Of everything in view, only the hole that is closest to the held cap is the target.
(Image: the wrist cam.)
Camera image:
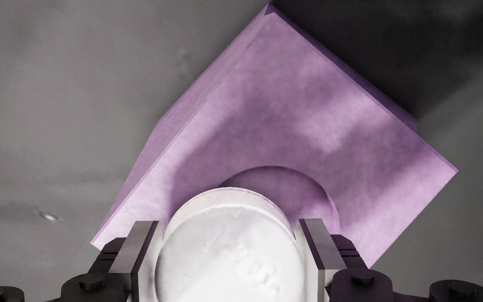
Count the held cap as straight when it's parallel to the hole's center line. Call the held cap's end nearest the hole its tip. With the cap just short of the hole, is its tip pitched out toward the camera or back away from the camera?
Back away from the camera
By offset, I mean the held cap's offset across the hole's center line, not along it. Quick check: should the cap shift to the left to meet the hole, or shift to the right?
It should shift to the right.
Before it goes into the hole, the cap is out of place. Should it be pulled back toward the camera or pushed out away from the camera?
Pulled back
